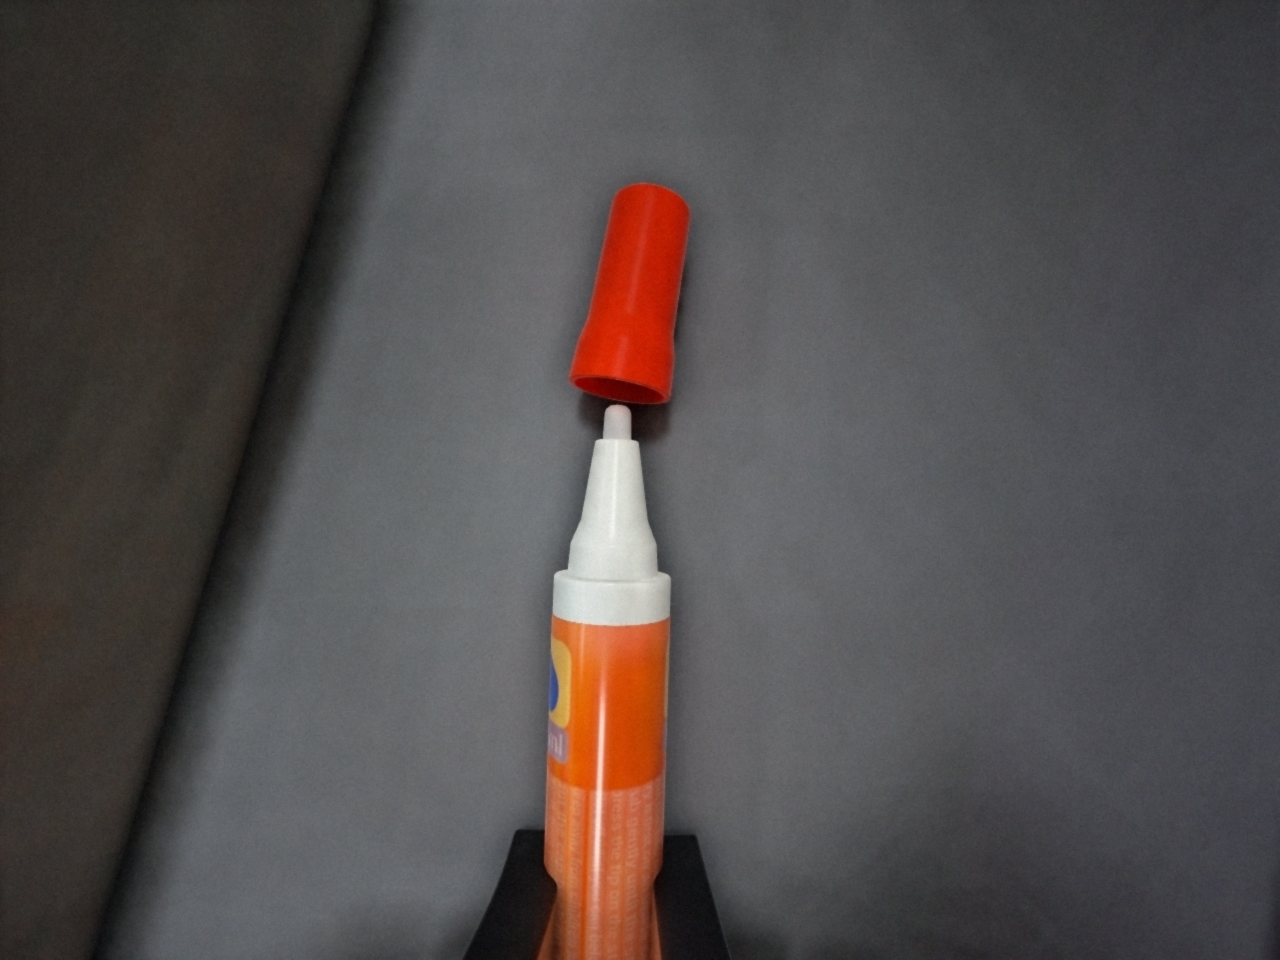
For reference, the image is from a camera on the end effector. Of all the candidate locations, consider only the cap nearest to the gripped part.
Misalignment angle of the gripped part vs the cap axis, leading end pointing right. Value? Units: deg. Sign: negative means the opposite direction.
-8
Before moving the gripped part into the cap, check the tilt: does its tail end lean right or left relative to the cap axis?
Right
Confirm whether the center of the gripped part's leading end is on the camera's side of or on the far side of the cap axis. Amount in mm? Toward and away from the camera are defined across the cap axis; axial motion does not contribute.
0 mm
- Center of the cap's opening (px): (619, 390)
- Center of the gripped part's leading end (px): (618, 405)
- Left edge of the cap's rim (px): (574, 382)
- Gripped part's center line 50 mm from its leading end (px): (606, 772)
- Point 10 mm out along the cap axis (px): (606, 460)
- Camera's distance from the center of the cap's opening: 7.5 cm
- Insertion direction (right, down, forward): [0.17, -0.98, 0.06]
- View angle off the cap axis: 78 degrees
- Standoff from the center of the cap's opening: 2 mm
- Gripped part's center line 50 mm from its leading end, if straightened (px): (553, 767)
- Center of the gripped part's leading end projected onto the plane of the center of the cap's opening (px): (620, 390)
